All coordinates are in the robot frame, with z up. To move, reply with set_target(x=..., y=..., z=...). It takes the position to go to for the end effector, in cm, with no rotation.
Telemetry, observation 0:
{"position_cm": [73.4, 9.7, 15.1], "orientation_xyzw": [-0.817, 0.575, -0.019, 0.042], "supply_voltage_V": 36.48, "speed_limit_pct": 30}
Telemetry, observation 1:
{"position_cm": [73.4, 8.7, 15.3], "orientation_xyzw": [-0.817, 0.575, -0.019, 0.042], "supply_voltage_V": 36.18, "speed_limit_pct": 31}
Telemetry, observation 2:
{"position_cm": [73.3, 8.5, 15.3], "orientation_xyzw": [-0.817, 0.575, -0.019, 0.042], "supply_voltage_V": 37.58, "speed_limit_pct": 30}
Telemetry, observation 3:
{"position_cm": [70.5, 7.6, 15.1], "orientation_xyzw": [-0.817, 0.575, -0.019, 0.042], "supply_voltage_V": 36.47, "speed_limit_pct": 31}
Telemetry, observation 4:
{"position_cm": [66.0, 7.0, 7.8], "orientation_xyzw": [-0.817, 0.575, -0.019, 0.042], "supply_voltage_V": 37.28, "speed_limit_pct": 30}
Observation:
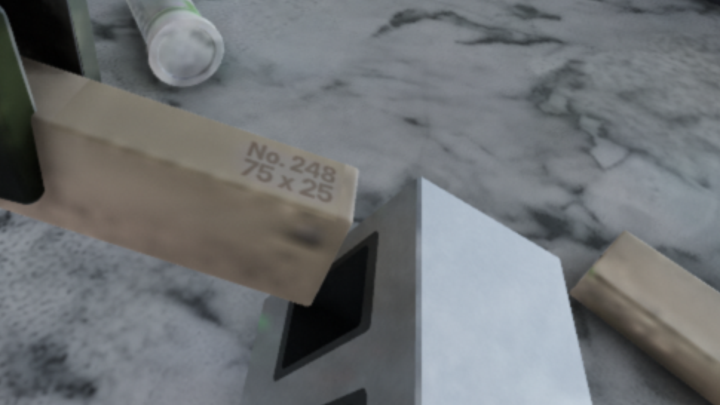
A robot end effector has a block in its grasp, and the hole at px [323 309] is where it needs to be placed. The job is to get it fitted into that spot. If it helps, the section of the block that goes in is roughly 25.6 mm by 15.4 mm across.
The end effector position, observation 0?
[73.4, 9.7, 15.1]
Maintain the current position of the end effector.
set_target(x=66.0, y=7.0, z=7.8)
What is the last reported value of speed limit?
30%
